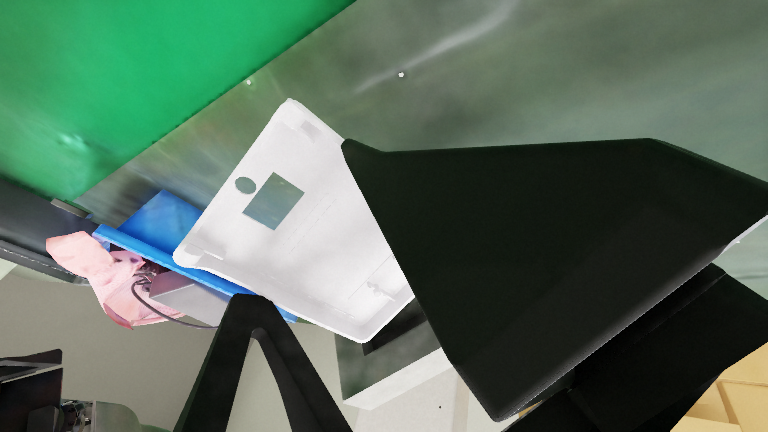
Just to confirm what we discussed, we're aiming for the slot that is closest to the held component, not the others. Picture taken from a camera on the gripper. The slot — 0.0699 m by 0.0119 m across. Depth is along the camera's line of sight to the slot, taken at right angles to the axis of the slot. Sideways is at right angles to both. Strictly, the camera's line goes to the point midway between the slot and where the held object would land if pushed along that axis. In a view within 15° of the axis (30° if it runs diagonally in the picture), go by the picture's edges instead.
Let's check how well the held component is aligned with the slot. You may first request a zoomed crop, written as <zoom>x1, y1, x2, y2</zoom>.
<zoom>160, 10, 580, 430</zoom>
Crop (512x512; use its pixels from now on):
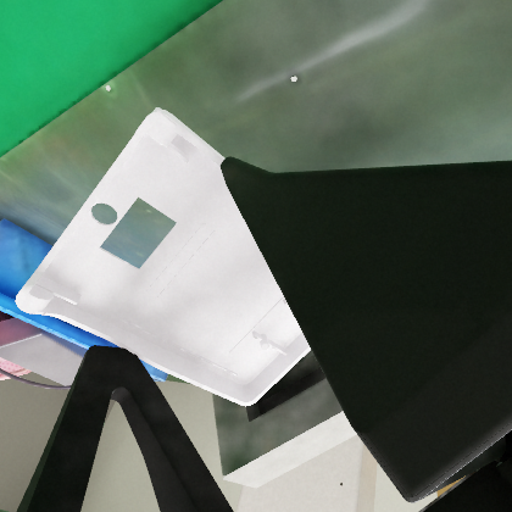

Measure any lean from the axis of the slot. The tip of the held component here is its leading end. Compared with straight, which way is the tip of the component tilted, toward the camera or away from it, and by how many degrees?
Toward the camera, 14°

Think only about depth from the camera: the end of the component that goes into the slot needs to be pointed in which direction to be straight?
Away from the camera

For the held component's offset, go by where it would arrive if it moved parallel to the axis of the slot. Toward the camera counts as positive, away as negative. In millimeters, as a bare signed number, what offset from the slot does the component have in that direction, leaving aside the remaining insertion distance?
3

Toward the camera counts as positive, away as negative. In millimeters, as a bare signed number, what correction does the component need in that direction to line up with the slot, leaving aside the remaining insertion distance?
-3

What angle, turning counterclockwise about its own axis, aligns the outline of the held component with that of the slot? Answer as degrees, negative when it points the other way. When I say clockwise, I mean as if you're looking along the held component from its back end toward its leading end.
-5

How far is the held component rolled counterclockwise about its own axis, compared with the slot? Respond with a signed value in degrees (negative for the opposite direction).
+5

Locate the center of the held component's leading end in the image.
[305, 343]

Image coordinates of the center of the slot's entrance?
[314, 369]

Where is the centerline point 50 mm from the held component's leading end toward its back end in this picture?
[196, 277]

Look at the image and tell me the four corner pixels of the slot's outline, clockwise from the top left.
[243, 396], [380, 315], [395, 338], [249, 422]

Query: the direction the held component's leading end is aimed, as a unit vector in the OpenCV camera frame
[0.72, 0.53, 0.44]

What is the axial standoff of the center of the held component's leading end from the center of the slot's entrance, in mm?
20 mm

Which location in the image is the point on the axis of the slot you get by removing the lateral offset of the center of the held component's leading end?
[291, 350]

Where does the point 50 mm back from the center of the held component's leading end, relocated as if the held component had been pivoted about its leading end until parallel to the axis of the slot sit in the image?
[226, 270]

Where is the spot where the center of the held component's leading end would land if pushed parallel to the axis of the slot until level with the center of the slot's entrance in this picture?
[326, 363]
